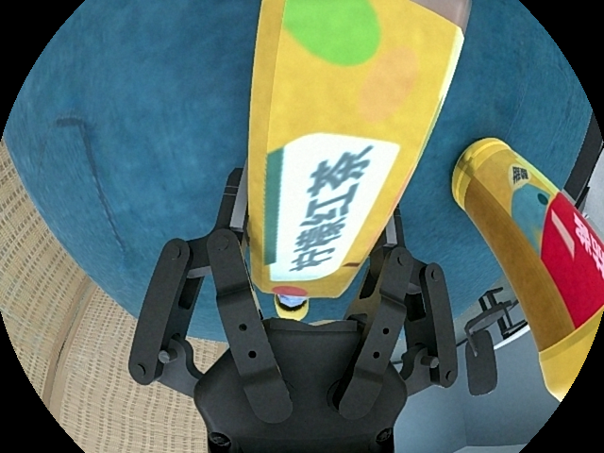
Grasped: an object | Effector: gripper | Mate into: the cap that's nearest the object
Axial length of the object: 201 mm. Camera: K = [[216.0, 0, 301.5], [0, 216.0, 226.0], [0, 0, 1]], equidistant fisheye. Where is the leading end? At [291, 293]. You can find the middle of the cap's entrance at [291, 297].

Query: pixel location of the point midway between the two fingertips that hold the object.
[315, 180]
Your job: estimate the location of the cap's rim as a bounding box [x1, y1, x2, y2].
[276, 284, 306, 310]
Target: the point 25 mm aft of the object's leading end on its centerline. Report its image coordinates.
[295, 278]
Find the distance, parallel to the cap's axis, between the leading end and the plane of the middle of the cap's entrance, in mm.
4.6 mm
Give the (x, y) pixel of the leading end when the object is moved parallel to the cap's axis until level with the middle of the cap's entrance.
[291, 296]
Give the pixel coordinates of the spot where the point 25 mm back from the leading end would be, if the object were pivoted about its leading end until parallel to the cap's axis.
[290, 277]
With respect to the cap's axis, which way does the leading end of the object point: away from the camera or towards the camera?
away
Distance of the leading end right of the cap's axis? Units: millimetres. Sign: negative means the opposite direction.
0.3
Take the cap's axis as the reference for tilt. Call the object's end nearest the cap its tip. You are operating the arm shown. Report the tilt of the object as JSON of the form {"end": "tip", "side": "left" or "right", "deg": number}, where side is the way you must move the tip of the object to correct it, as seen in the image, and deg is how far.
{"end": "tip", "side": "right", "deg": 8}
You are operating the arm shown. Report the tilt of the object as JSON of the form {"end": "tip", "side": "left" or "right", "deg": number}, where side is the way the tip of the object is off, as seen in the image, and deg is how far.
{"end": "tip", "side": "left", "deg": 8}
